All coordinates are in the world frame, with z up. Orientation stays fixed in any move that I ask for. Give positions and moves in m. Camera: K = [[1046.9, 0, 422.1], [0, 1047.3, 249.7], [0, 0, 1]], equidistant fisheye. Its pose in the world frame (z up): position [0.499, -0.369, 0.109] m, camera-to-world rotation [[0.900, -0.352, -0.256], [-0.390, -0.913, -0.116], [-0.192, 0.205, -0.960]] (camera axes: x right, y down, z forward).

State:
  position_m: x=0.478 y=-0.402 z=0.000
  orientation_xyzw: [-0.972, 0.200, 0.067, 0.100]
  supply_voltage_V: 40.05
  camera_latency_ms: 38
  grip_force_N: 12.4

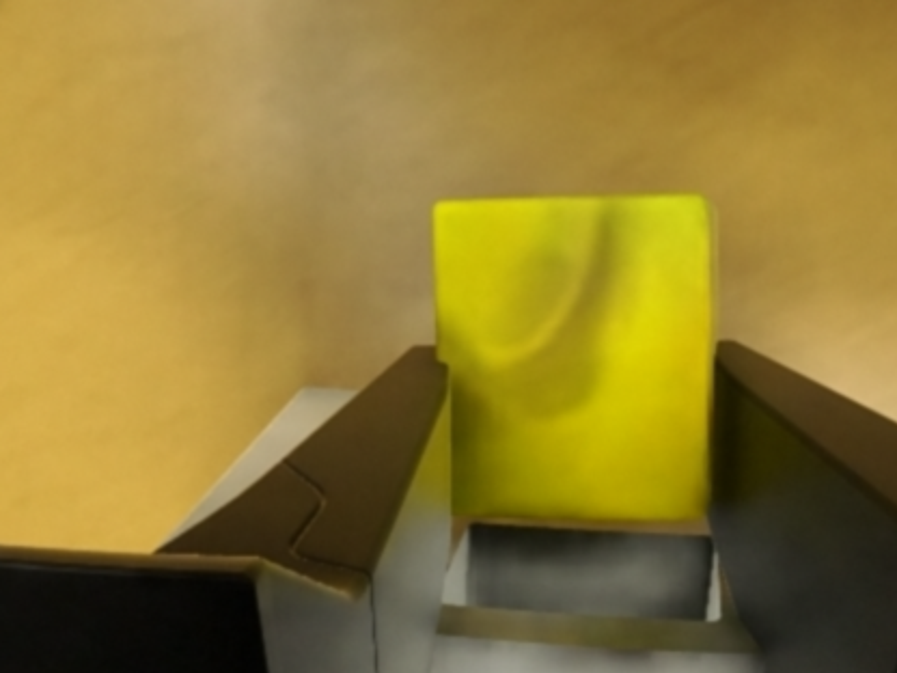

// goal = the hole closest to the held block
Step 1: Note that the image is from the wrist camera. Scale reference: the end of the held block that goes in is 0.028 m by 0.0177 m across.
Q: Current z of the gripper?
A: 0.000 m
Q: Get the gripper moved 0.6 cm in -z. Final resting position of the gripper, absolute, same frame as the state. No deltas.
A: x=0.478 y=-0.402 z=-0.006
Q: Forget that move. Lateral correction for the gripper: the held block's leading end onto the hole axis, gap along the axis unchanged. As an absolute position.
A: x=0.479 y=-0.402 z=0.004
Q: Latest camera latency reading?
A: 38 ms
